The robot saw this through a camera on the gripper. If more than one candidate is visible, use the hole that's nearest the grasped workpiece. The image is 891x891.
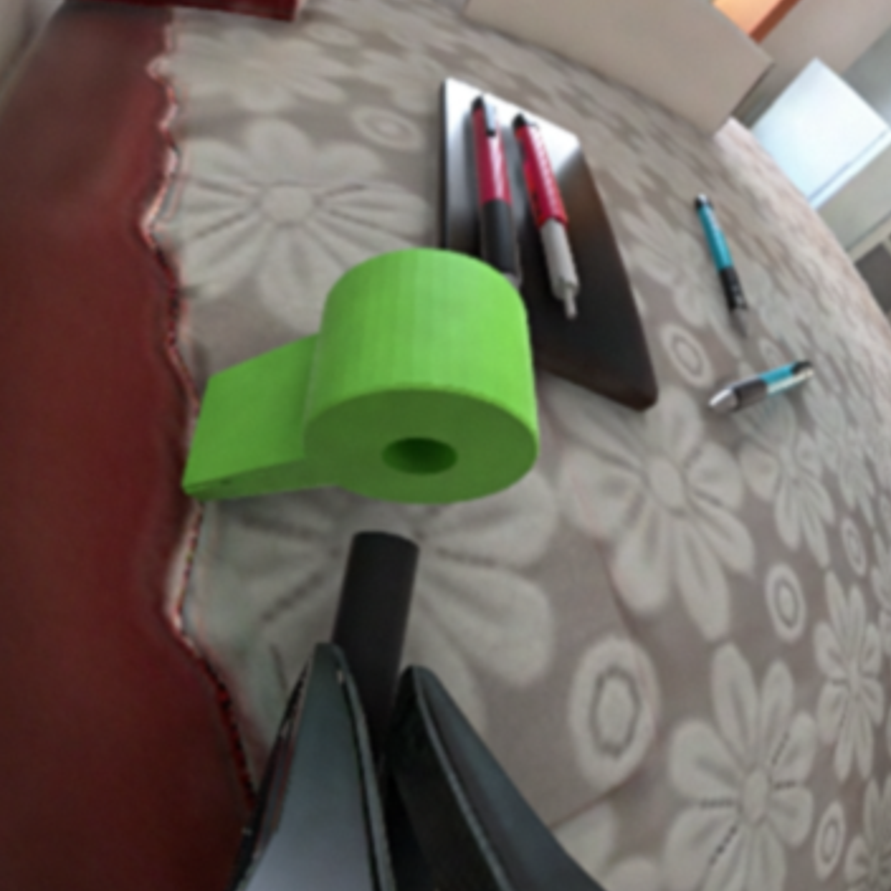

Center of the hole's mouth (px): (419, 457)
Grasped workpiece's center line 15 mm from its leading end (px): (366, 645)
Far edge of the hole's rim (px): (417, 474)
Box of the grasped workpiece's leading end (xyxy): [351, 530, 420, 557]
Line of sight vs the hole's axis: 61.4°
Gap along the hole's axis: 12 mm
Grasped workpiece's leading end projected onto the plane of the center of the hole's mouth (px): (390, 472)
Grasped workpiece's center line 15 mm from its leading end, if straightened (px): (378, 647)
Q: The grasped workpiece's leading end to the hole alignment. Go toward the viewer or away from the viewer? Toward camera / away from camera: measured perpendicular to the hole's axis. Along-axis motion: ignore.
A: Toward
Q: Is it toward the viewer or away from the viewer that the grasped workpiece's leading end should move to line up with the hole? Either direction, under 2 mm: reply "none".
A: Toward
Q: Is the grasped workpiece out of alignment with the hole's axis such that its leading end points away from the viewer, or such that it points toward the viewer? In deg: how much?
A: 0.7° away
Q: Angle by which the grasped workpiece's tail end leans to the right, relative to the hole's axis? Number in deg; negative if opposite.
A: -6.5
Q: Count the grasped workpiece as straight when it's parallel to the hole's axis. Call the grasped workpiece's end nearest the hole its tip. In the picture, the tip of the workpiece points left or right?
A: right
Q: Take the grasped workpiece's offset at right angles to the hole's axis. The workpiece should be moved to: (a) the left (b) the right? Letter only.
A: b
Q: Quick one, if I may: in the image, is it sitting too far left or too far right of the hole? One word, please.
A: left
